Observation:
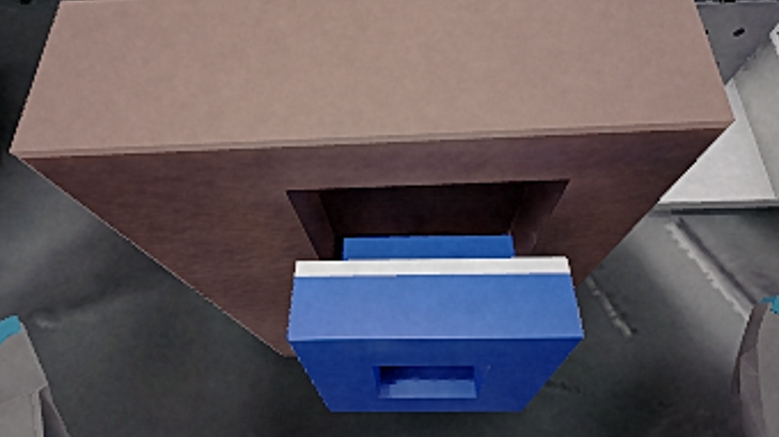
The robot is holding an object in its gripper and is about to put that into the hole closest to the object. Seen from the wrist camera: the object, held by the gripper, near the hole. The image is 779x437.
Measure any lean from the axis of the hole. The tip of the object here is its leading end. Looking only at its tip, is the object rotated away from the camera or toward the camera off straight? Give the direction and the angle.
Away from the camera, 9°

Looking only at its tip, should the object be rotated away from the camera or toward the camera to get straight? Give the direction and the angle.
Toward the camera, 9°

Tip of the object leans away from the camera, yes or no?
Yes

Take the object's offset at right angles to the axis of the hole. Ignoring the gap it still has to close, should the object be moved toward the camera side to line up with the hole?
Yes

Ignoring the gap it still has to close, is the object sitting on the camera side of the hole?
No
